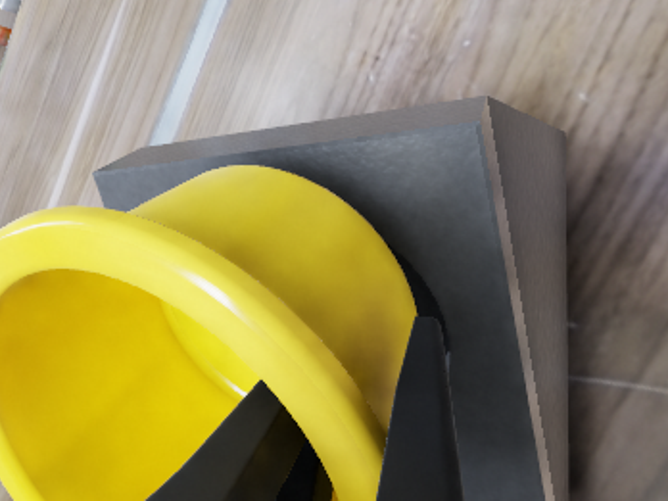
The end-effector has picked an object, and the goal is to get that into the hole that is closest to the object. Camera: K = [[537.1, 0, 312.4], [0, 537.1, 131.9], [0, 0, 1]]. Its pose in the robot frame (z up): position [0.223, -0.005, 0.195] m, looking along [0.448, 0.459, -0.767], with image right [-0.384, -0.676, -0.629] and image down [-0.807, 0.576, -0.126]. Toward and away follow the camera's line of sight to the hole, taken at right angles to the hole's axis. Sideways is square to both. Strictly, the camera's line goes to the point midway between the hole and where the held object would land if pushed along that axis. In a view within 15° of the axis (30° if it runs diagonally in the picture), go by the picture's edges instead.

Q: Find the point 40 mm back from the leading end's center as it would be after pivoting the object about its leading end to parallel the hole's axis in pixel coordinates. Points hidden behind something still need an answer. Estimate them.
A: (178, 437)

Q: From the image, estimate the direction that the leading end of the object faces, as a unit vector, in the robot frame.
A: [0.48, -0.05, -0.88]

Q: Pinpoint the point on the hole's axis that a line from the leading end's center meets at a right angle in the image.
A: (293, 367)

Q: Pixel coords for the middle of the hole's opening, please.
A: (313, 330)

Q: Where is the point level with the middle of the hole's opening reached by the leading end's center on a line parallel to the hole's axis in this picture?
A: (299, 266)

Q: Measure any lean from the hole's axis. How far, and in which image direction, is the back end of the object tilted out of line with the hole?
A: 3° to the left

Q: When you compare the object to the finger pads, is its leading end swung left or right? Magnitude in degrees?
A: right, 6 deg

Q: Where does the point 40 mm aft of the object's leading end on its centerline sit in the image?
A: (166, 435)

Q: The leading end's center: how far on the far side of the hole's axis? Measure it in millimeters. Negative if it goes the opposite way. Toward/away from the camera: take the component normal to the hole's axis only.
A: -15

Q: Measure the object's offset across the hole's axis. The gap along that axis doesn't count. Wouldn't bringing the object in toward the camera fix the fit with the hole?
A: No

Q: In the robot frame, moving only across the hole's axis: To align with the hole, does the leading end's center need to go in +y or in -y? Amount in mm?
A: +y, 10 mm

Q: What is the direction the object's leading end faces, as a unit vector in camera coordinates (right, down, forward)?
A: [0.40, -0.31, 0.86]

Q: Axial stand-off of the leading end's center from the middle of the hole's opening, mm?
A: 14 mm

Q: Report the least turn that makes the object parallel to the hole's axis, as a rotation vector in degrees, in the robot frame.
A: [3, -2, 2]

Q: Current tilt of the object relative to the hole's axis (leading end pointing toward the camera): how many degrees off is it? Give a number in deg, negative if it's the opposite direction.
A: 2

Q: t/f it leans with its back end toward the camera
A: false

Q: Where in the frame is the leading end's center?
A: (276, 298)

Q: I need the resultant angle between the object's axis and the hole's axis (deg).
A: 4 deg
